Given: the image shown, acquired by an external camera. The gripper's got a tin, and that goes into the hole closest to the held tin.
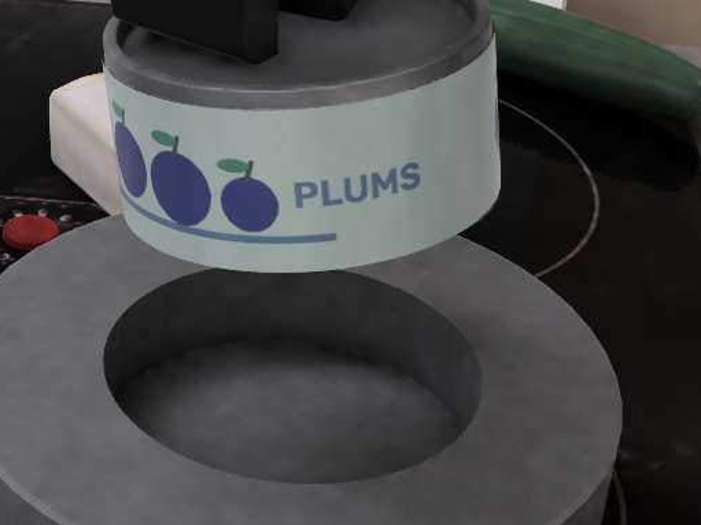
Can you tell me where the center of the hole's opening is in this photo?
(295, 364)
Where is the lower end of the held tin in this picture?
(312, 187)
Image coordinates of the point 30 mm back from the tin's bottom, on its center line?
(297, 19)
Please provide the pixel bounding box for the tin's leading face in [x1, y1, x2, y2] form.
[123, 115, 500, 272]
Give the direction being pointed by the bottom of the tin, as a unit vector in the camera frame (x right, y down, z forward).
[0.04, 0.88, 0.48]
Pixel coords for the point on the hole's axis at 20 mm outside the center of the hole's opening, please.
(304, 270)
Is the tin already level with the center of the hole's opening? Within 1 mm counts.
no
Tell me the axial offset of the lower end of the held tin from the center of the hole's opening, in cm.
3.43 cm
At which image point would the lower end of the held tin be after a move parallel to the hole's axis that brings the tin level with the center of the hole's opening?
(296, 352)
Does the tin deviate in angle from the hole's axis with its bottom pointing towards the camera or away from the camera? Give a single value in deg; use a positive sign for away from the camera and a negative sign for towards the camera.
-6
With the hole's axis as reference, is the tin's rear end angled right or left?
left
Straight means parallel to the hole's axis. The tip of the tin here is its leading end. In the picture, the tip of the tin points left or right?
right
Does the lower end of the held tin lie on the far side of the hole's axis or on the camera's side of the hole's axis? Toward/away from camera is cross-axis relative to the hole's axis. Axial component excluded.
far side
